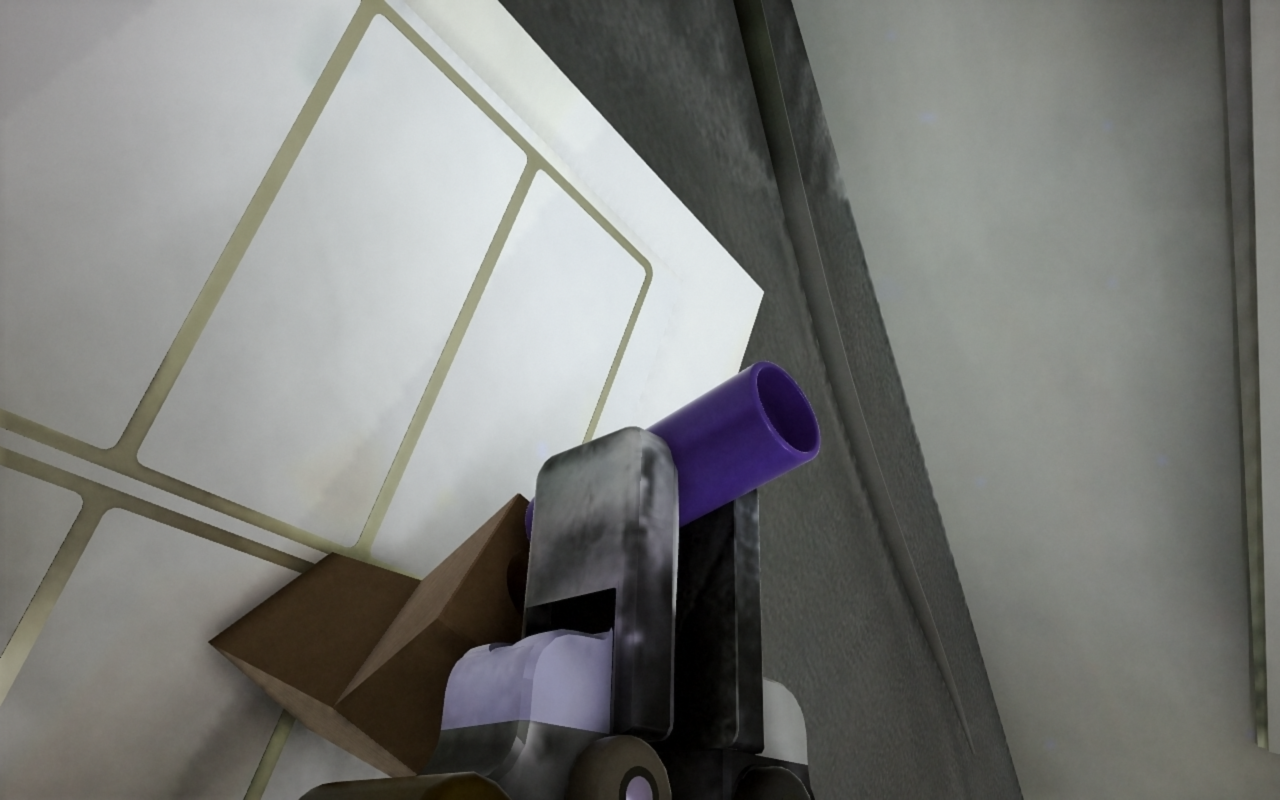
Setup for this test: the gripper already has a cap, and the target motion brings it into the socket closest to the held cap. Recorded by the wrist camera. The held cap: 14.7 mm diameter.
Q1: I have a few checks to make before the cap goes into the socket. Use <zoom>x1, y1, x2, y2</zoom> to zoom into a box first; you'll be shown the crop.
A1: <zoom>340, 330, 810, 800</zoom>
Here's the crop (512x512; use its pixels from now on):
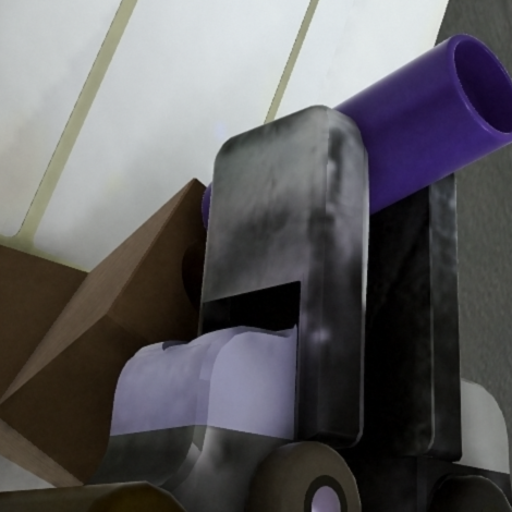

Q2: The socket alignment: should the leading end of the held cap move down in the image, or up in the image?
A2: down

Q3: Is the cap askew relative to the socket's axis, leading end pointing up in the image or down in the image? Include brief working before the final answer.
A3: Leading end at [240, 223]
30 mm back along its center line: [398, 135]
If it were straight, that would be at [382, 104]
The difference has a component of 33.3 px down in the image
At about 7.93 px/mm, that's 33.3 / 7.93 = 4.2 mm
Its tail end leans asin(4.2 / 30) = 8° that way, so its leading end points up in the image
Answer: up

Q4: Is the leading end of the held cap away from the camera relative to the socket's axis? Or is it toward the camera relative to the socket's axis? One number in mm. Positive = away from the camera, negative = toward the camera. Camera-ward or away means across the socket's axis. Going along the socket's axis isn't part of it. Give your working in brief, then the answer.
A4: Leading end at [240, 223], socket at [229, 286]
Gap along the axis ≈ 3.8 mm
Pushed straight in, it lands at [225, 236]
Its miss has a component of 27.3 px away from the camera
Scale that way ≈ 4.74 px/mm
Offset = 27.3 / 4.74 = 5.8 mm
Answer: 5.8
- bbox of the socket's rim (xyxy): [181, 235, 274, 339]
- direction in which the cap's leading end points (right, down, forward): [-0.71, 0.45, 0.54]
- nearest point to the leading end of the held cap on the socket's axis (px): [245, 273]
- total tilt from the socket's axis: 8°
